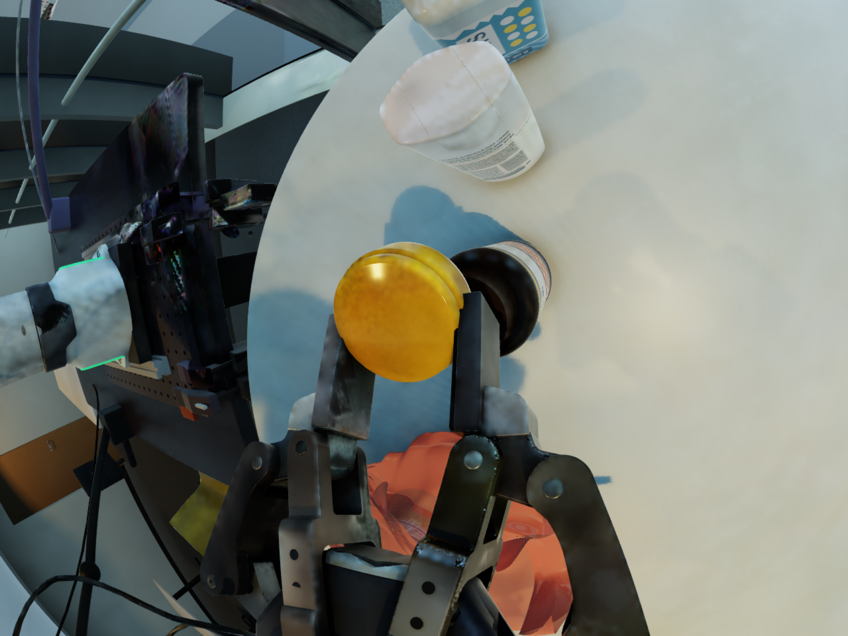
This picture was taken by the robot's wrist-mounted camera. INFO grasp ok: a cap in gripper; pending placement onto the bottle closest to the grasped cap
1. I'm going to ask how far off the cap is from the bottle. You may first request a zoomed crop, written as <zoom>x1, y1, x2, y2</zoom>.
<zoom>300, 210, 540, 450</zoom>
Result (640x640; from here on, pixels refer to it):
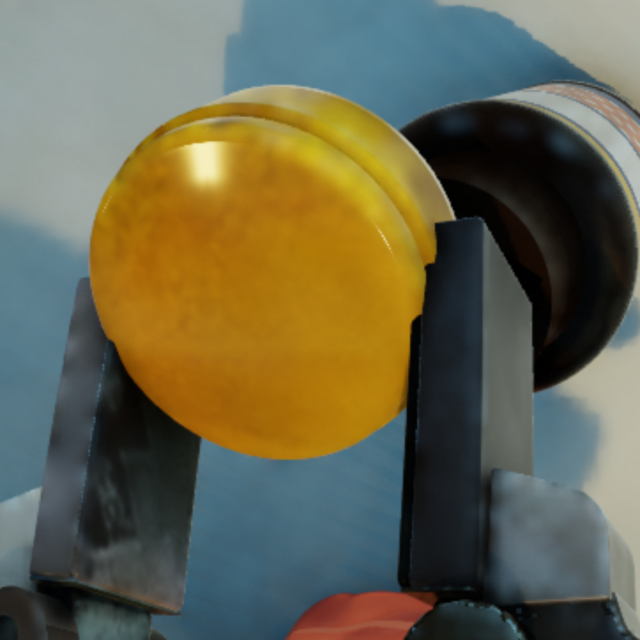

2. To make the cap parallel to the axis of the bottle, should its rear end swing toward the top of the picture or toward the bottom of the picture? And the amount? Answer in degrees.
10° up

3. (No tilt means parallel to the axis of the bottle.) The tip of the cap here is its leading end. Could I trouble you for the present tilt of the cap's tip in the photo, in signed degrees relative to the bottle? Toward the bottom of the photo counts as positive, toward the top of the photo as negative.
-10°

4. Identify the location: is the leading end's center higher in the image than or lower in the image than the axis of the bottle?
Higher

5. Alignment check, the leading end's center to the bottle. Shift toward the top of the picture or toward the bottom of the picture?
Down

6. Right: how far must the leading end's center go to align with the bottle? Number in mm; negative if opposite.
11.2

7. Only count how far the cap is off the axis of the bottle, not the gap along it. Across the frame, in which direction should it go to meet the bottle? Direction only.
right

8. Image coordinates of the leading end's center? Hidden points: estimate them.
(296, 252)

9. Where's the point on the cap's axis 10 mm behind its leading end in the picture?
(260, 287)

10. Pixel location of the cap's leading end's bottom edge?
(308, 400)

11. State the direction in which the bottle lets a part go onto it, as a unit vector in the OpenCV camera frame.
[0.39, -0.23, 0.89]

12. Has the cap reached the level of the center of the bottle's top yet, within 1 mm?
No

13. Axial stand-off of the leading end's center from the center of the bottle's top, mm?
18.7 mm

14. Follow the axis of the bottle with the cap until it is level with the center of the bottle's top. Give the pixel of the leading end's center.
(355, 224)
